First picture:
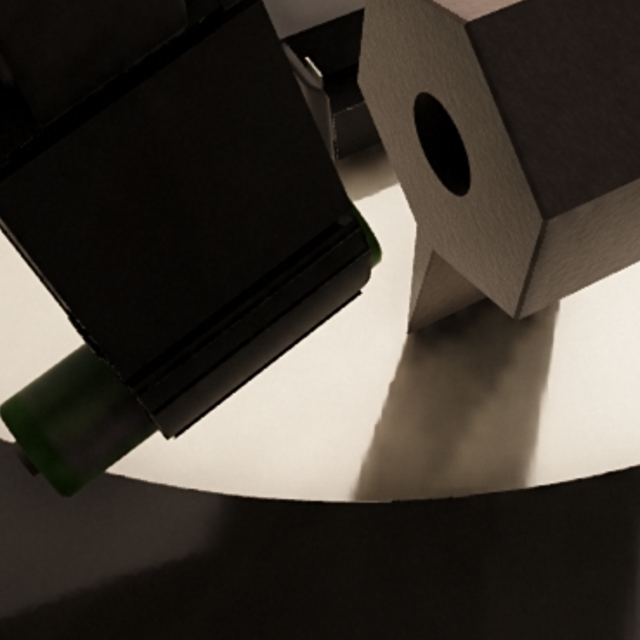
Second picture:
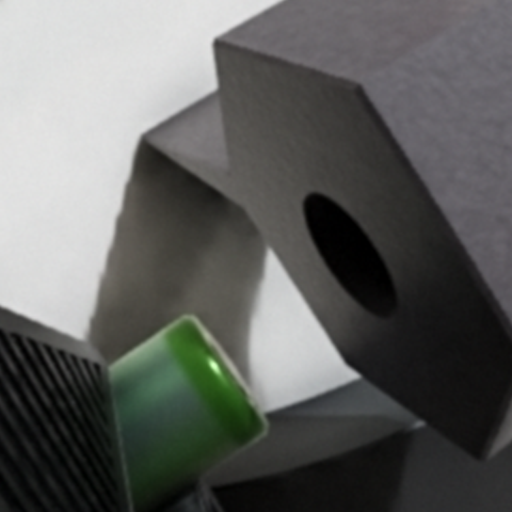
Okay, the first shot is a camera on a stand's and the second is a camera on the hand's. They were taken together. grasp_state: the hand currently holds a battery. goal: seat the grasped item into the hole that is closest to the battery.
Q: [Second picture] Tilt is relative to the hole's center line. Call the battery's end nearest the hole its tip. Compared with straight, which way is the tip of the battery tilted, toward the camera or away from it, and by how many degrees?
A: Toward the camera, 14°

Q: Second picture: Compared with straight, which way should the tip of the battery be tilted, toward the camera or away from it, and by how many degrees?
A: Away from the camera, 14°

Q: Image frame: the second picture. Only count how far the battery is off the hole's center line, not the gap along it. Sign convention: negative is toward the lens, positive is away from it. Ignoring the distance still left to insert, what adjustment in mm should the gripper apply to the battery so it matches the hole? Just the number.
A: -3.0

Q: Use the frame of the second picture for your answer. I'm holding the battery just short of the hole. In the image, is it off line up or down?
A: down
